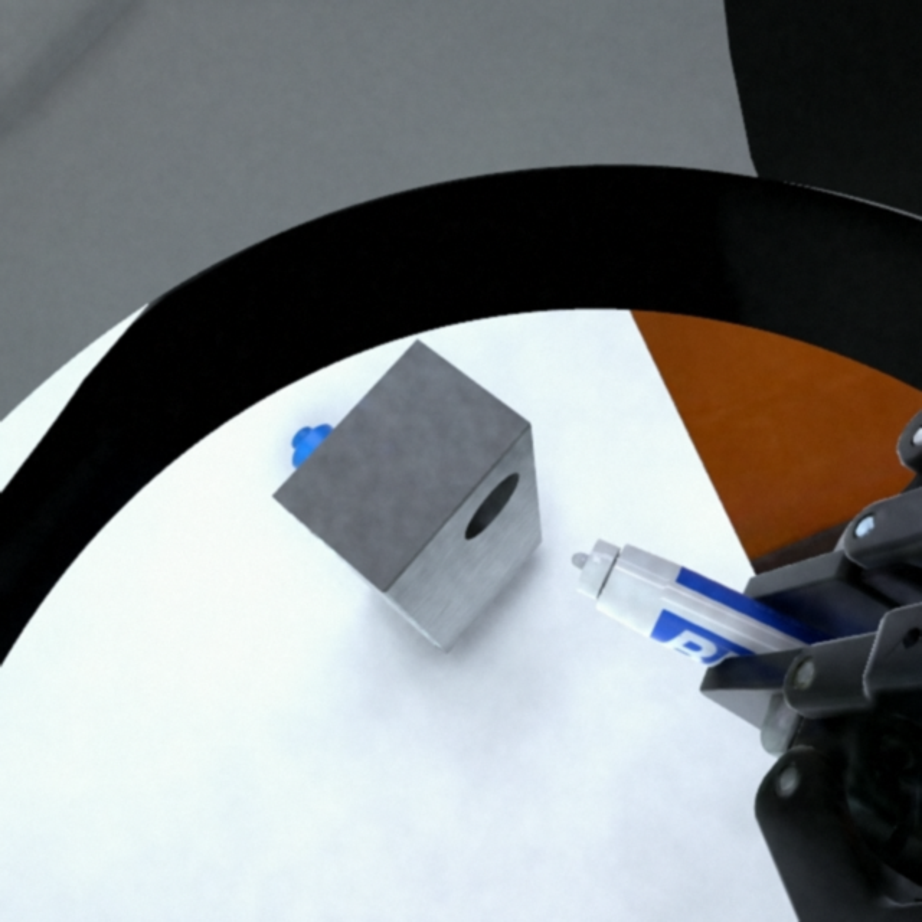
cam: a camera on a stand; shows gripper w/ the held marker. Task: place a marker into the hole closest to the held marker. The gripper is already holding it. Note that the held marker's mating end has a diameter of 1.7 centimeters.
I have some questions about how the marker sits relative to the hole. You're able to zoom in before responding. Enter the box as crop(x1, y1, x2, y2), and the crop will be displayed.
crop(420, 330, 910, 820)
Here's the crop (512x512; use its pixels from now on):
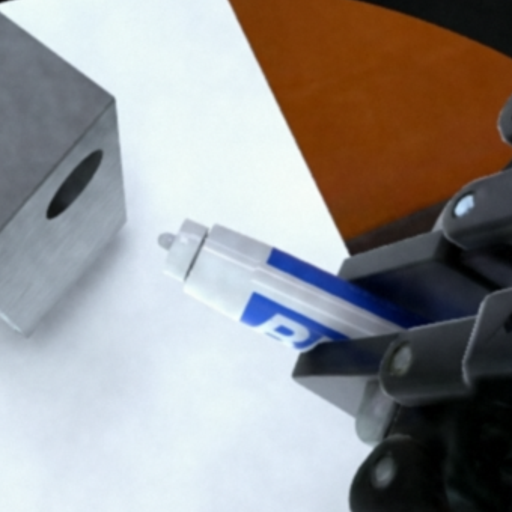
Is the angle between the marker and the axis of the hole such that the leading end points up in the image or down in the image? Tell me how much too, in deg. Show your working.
Leading end at [158, 237]
30 mm back along its center line: [292, 301]
If it were straight, that would be at [275, 329]
The difference has a component of 32.9 px up in the image
At about 4.92 px/mm, that's 32.9 / 4.92 = 6.7 mm
Its tail end leans asin(6.7 / 30) = 13° that way, so its leading end points down in the image
So: 13° down
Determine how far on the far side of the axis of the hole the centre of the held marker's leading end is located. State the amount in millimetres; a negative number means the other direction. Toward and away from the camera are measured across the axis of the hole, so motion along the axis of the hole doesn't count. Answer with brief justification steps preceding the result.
Leading end at [158, 237], hole at [75, 184]
Gap along the axis ≈ 19.6 mm
Pushed straight in, it lands at [87, 181]
Its miss has a component of 8.1 px farther from the camera
Scale that way ≈ 1.09 px/mm
Offset = 8.1 / 1.09 = 7.4 mm
So: +7.4
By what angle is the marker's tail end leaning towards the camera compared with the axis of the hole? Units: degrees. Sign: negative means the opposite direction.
-2
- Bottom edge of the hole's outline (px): [47, 219]
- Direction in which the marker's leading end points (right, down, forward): [-0.88, -0.41, 0.26]
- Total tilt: 13°
